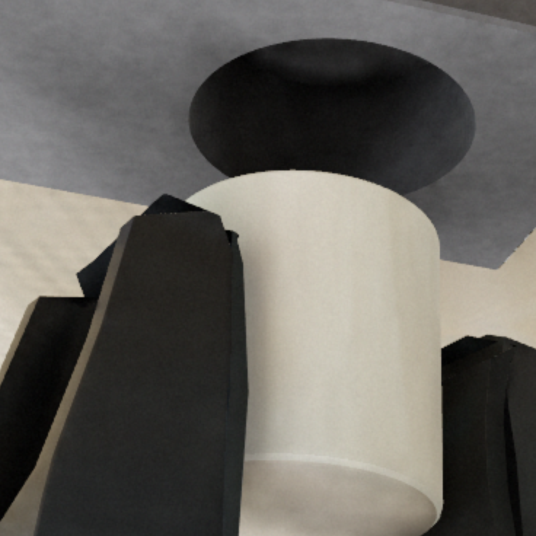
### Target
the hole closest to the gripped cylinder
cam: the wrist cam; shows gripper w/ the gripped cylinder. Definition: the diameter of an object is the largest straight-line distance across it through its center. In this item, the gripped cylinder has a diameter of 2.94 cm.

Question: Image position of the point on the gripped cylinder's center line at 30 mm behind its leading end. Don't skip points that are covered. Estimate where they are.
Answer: (288, 515)
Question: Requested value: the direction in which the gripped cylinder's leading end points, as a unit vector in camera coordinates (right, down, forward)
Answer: [0.05, -0.85, 0.52]
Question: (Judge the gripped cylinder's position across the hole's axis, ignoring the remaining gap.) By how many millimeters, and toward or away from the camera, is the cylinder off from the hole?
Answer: 1 mm away from the camera.
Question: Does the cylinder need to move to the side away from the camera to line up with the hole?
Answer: No
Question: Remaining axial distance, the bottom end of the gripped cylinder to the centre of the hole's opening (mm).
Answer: 14 mm
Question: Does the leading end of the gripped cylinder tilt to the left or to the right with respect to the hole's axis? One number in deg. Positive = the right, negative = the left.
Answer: 0
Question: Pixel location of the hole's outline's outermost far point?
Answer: (327, 204)
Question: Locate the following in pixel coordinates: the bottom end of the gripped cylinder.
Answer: (302, 243)
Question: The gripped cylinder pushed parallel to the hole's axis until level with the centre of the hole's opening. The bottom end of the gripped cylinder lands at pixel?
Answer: (307, 136)
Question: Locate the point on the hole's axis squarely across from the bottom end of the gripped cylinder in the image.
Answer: (327, 237)
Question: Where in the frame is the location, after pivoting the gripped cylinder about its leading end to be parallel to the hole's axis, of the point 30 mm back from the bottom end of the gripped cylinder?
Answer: (290, 516)
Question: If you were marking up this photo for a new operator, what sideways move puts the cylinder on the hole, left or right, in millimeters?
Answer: Right, 3 mm
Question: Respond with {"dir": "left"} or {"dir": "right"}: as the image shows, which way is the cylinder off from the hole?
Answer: {"dir": "left"}
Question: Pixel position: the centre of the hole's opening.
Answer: (331, 129)
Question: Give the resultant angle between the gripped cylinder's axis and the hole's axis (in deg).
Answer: 1°
